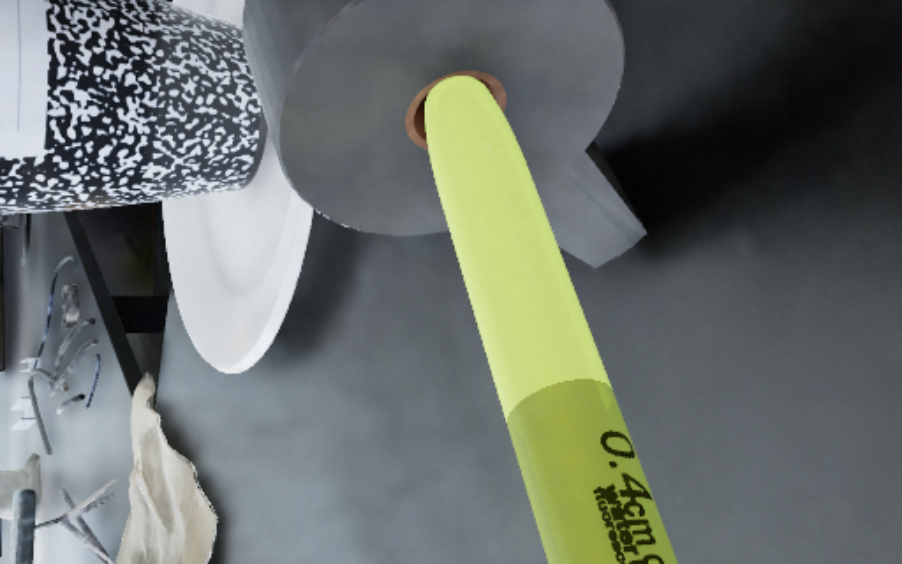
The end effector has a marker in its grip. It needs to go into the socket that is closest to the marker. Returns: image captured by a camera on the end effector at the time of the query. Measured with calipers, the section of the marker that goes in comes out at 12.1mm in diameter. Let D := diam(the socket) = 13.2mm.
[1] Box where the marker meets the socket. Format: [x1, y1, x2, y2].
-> [350, 0, 760, 410]
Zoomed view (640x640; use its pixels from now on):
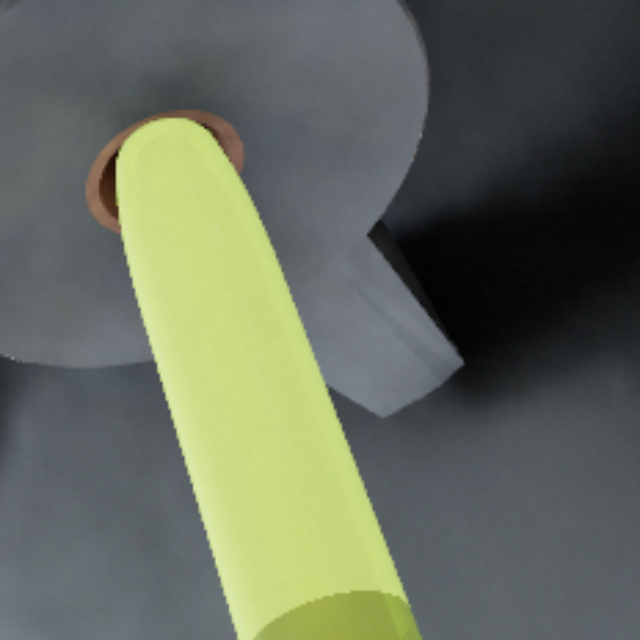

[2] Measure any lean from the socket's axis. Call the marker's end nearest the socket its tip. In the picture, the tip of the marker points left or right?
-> right

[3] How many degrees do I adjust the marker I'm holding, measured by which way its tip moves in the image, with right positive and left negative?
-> -4.8°

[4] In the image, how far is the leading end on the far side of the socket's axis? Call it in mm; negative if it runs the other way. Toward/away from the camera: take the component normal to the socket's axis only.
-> -8.0
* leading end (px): (163, 150)
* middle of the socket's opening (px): (165, 175)
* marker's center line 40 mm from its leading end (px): (286, 513)
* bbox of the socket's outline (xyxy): [99, 120, 231, 227]
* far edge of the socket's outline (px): (185, 217)
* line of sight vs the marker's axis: 45.7°
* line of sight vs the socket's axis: 46.3°
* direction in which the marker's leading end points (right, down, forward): [-0.23, -0.79, 0.57]
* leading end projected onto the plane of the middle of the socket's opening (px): (147, 116)
